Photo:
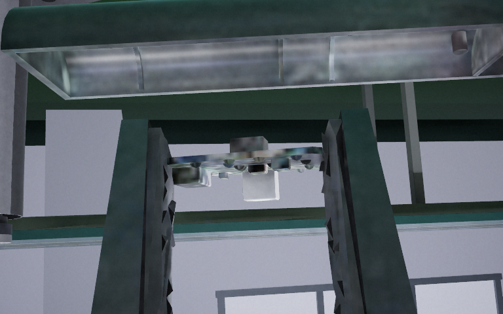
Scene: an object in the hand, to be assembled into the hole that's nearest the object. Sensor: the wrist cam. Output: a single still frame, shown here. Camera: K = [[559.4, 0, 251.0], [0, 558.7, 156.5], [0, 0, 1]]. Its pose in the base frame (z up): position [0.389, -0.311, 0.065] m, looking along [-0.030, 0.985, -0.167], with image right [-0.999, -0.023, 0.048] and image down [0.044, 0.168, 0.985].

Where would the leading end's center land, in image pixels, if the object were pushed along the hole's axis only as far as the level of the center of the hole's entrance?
[245, 58]

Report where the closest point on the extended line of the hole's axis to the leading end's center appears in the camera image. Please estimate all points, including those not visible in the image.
[276, 144]

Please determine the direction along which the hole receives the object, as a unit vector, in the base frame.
[0.00, 0.00, -1.00]

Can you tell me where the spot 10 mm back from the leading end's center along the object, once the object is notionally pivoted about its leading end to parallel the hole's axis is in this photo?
[251, 195]

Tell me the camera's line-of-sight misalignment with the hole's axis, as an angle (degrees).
71

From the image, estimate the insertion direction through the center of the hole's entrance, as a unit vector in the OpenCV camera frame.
[-0.05, -0.98, 0.17]

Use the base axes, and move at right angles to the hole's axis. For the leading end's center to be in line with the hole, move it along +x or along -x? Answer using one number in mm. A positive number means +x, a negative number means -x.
-5.2

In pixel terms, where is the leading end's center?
[249, 140]

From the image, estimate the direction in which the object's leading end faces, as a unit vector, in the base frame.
[0.00, -0.02, -1.00]

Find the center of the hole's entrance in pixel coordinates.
[271, 66]

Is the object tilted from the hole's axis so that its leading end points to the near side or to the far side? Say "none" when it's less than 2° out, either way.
none

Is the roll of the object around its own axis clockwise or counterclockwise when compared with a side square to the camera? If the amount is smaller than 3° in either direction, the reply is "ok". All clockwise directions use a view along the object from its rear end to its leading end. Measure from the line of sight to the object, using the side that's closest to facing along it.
counterclockwise

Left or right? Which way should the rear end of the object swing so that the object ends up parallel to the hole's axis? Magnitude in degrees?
0°

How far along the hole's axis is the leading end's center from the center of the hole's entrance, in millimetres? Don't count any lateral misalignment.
15.4 mm

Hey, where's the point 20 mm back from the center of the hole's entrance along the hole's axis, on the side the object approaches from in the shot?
[277, 168]

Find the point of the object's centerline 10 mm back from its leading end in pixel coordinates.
[251, 195]

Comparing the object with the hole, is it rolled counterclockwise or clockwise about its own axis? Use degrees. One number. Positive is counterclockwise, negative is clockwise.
+10

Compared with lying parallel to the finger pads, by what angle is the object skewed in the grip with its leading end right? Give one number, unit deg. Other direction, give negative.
0

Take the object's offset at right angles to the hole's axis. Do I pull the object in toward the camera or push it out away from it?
Push it out away from the camera, 5.4 mm.

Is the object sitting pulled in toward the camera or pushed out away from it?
Pulled in toward the camera, 5.4 mm.

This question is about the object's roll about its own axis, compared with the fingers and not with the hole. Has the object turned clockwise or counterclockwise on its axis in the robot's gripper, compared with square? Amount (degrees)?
10° counterclockwise
